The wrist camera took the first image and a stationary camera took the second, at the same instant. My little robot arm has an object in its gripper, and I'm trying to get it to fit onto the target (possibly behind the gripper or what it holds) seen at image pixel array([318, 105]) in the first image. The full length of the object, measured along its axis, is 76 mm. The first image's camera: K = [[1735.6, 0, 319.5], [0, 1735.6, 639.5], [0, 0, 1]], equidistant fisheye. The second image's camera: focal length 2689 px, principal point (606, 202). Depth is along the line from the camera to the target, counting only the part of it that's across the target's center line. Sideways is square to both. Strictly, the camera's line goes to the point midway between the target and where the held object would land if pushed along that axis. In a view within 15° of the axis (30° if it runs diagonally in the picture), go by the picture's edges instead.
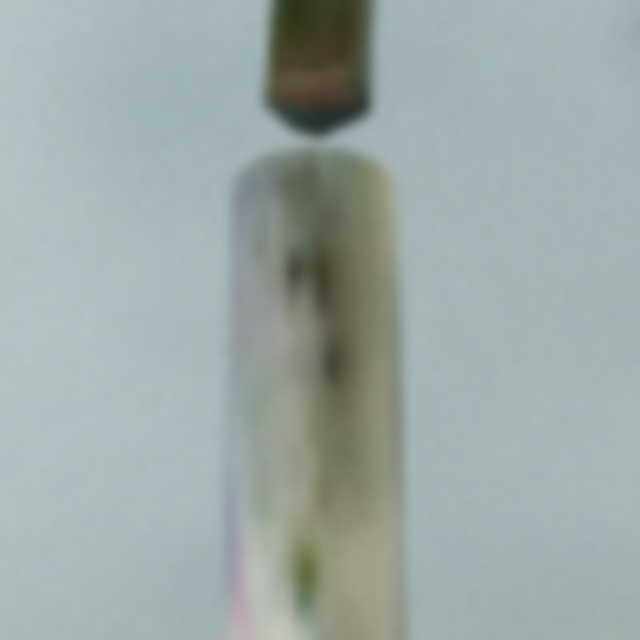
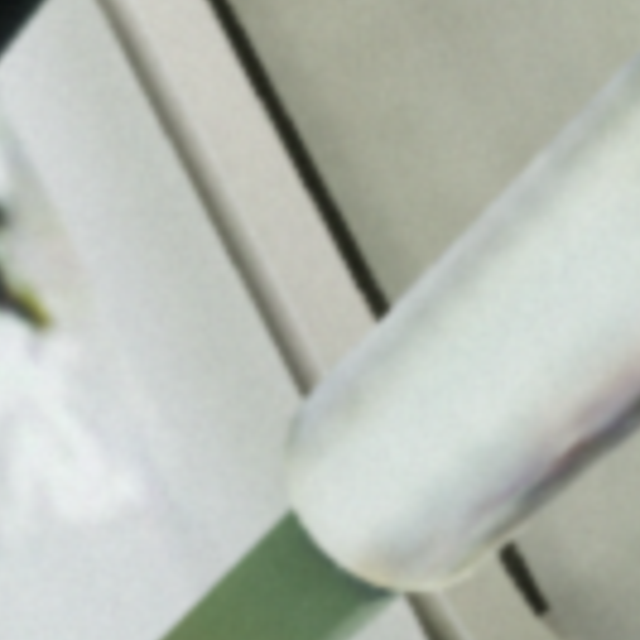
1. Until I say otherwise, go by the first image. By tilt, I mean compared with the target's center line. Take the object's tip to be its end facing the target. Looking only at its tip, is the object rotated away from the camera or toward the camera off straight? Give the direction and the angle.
Toward the camera, 5.7°

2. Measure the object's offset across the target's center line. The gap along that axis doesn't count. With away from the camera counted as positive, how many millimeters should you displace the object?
-2.7 mm
